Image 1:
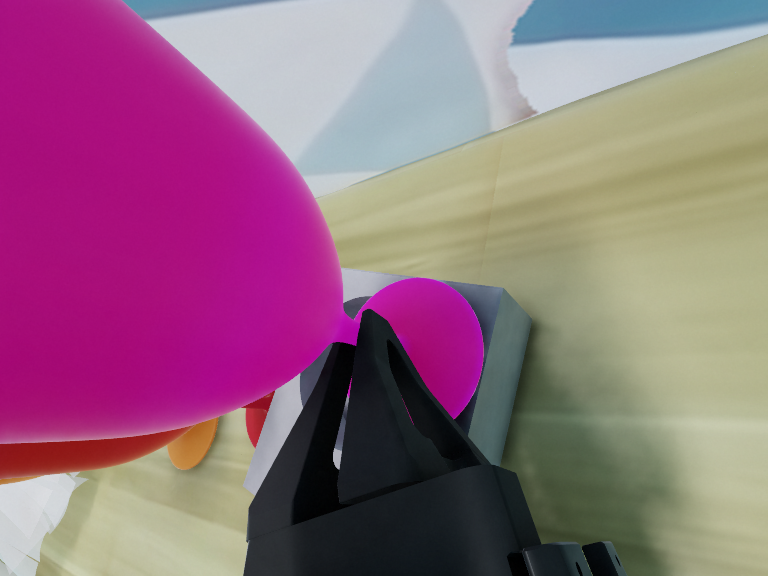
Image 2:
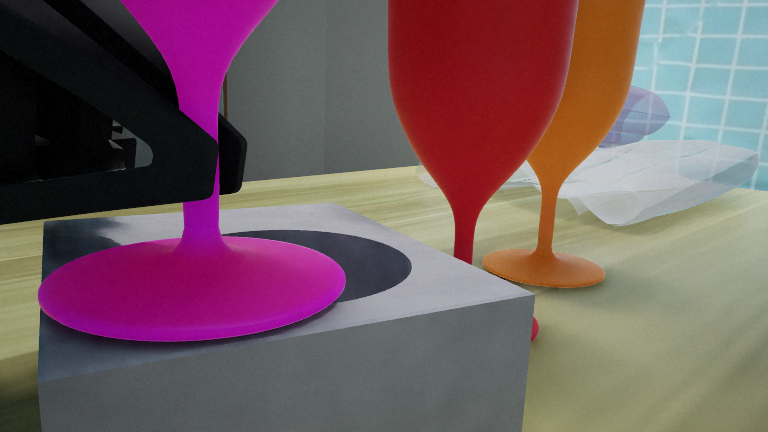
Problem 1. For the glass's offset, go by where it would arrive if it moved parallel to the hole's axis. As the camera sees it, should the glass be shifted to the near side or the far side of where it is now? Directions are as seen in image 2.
the far side

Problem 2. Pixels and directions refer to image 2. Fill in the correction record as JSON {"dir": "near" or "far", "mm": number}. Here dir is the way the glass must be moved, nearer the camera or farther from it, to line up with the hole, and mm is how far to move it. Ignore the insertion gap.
{"dir": "far", "mm": 21.9}

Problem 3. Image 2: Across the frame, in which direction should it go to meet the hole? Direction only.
right

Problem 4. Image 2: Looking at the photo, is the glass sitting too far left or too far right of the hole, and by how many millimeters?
Too far left, 22.7 mm

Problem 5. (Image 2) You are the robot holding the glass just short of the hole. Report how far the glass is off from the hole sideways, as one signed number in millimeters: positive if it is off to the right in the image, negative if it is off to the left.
-22.7 mm
